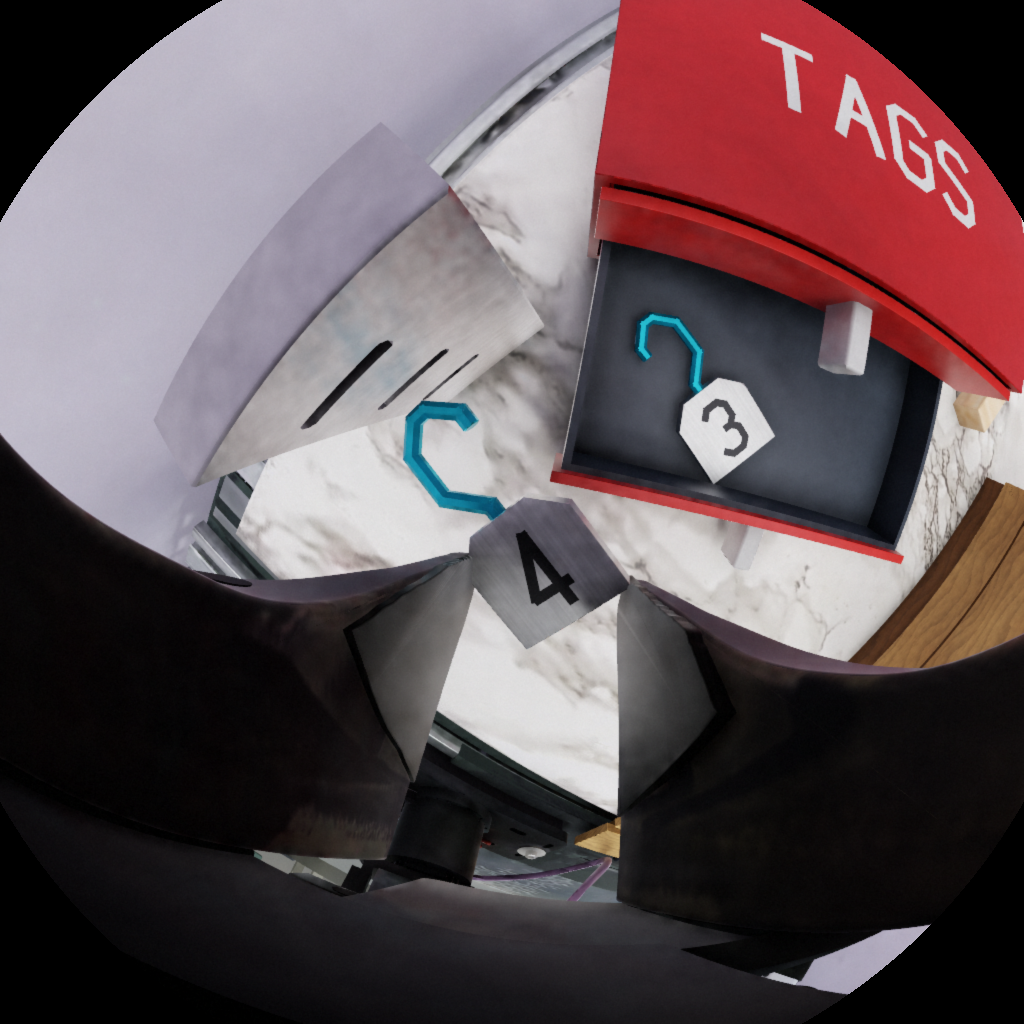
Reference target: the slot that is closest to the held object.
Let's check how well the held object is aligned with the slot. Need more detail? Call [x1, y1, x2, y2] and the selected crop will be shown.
[300, 310, 690, 700]
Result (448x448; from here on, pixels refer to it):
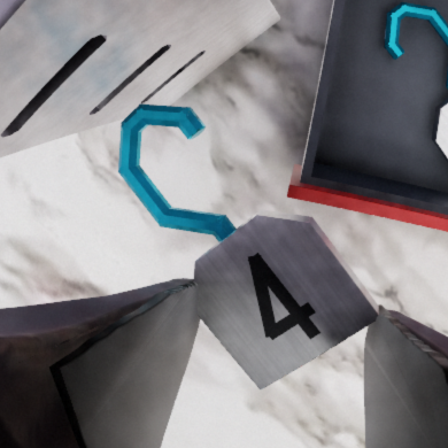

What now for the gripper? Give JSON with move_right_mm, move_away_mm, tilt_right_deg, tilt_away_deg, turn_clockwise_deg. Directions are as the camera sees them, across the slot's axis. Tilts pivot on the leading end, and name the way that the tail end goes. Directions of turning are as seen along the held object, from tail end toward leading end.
{"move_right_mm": 3.8, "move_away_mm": -6.8, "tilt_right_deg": 0, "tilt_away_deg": 8, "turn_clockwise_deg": 0}
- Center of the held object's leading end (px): (132, 113)
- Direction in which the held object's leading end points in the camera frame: [-0.62, -0.79, -0.05]
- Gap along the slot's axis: 5 mm
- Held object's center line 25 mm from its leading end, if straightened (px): (198, 198)
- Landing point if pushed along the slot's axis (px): (119, 96)
